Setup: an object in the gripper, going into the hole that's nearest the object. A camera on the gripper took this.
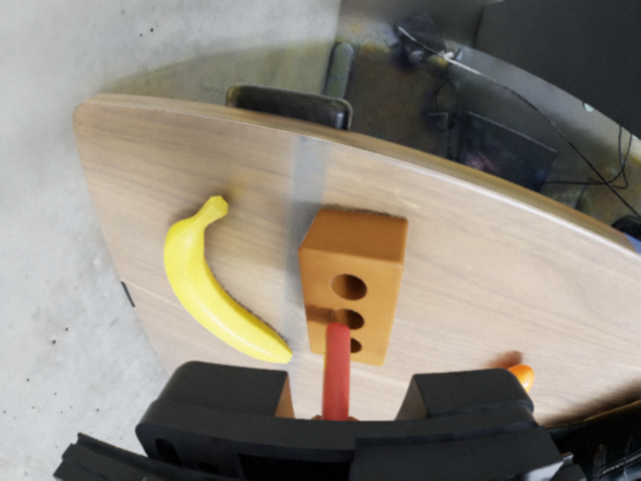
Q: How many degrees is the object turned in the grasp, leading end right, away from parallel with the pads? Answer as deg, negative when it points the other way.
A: 4
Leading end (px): [337, 326]
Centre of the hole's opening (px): [347, 319]
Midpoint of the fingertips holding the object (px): [332, 422]
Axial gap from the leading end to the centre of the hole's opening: 6 mm
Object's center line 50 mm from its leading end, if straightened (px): [312, 402]
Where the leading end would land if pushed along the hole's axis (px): [340, 318]
